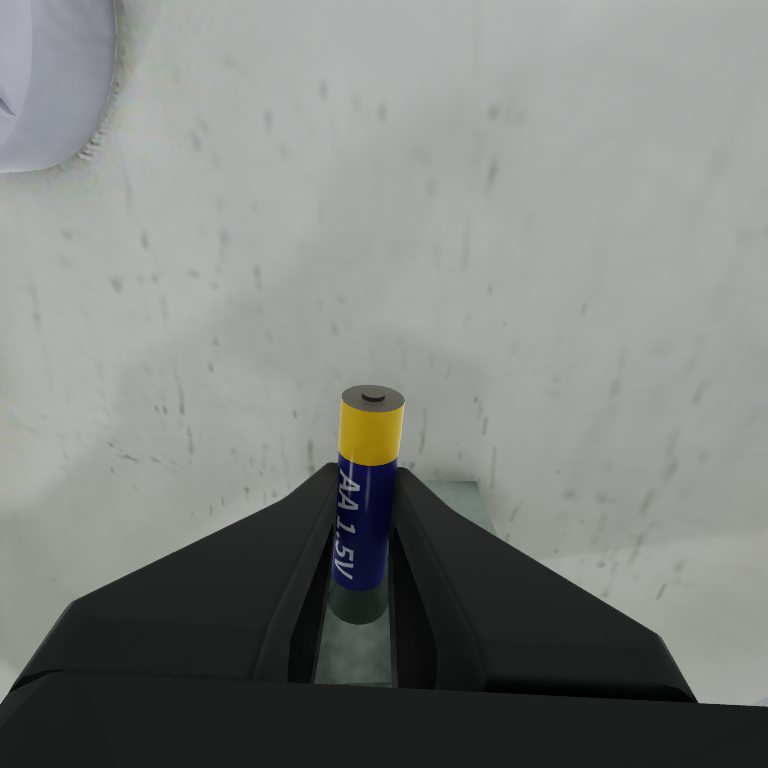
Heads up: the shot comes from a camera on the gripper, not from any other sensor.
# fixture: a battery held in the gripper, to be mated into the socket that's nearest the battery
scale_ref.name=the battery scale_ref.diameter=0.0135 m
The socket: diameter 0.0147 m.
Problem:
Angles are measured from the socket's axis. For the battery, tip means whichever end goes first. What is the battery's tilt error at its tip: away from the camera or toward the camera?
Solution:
The tip is off by 4° toward the camera.
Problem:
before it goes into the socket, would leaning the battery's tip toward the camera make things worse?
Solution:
yes
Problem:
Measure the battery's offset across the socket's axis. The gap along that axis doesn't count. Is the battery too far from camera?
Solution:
Yes
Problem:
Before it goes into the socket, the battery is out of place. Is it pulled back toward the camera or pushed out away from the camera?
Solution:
Pushed out
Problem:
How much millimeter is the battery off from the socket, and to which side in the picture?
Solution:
0.7 mm to the left
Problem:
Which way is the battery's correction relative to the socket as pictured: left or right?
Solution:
Right
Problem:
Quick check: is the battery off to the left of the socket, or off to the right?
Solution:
It's off to the left.
